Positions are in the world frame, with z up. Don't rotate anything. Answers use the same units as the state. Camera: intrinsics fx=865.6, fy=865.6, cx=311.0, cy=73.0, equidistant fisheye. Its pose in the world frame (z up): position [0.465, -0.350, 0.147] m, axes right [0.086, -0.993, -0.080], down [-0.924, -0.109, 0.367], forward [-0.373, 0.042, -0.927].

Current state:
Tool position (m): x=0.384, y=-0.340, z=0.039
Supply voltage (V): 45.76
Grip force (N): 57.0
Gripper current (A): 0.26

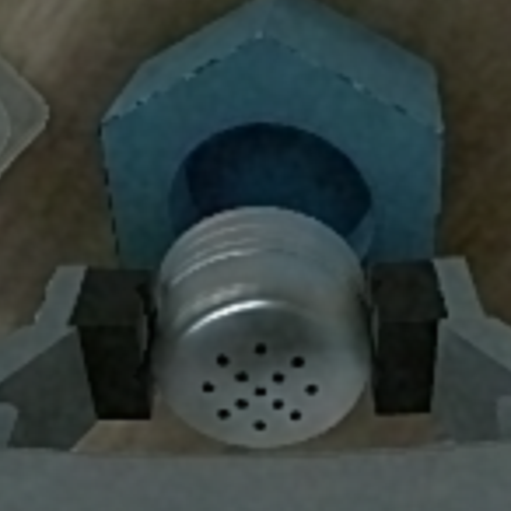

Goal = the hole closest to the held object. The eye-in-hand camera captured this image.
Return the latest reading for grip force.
57.0 N
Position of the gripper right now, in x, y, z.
x=0.384, y=-0.340, z=0.039
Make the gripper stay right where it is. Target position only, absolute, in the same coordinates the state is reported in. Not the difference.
x=0.384, y=-0.340, z=0.039
